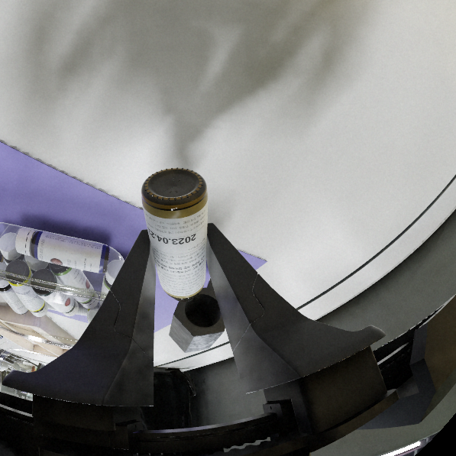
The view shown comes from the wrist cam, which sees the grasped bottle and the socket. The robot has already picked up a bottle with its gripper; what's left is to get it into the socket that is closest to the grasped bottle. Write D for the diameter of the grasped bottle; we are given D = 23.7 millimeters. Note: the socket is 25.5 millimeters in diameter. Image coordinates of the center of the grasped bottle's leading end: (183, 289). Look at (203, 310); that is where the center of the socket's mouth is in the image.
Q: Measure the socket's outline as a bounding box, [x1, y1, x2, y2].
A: [184, 294, 221, 327]
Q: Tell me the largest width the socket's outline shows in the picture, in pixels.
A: 37
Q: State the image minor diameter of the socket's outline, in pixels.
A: 32
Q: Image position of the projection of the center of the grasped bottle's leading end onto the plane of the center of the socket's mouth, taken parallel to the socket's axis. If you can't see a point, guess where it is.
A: (178, 311)
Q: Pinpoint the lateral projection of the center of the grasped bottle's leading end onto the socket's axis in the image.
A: (213, 288)
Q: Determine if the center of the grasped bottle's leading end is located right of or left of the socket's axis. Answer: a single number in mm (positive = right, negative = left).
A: -15.8
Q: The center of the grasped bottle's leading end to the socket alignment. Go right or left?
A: Right
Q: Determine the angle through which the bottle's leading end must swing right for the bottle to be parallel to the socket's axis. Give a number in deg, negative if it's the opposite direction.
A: -10.0
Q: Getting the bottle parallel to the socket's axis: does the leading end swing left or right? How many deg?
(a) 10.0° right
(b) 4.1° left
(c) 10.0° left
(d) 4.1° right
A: c
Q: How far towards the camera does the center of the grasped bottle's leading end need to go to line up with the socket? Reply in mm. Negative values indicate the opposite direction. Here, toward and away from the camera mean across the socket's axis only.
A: -7.2
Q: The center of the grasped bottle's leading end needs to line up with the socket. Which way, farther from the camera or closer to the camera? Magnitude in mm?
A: 7.2 mm farther
